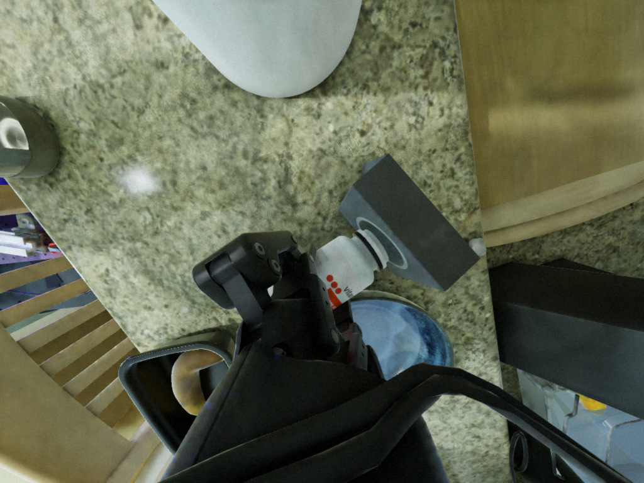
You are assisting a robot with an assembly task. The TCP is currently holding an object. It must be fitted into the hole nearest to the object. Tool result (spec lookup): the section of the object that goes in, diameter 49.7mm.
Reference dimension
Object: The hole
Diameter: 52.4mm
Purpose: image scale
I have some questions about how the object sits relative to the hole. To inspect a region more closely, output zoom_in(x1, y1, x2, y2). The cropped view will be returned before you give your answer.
zoom_in(310, 200, 450, 340)
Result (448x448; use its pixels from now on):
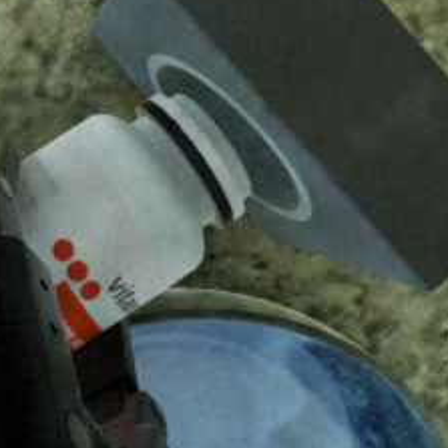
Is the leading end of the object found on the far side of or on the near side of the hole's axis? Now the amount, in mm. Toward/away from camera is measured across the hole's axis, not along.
Far side, 3 mm
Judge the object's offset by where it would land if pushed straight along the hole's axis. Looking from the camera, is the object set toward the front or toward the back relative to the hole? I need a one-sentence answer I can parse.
It is set toward the back.
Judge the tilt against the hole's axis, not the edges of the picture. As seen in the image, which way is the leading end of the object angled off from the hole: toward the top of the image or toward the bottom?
bottom
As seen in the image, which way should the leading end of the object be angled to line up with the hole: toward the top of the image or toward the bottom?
top
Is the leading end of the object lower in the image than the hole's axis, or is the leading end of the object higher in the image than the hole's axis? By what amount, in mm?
Higher, 1 mm
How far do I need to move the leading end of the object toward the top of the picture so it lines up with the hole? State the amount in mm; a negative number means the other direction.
-1
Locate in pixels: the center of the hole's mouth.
x=223, y=138
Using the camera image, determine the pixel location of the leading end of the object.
x=211, y=144
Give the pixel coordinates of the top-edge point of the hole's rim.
x=156, y=69
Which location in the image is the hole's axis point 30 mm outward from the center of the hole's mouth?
x=141, y=211
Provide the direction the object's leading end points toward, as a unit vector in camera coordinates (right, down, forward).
[0.83, -0.55, 0.02]
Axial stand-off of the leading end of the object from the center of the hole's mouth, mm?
3 mm
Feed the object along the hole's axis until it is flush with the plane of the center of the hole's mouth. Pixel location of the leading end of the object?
x=219, y=138
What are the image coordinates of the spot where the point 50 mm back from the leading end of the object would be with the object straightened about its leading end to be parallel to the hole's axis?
x=76, y=265
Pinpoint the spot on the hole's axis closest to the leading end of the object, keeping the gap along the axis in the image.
x=215, y=145
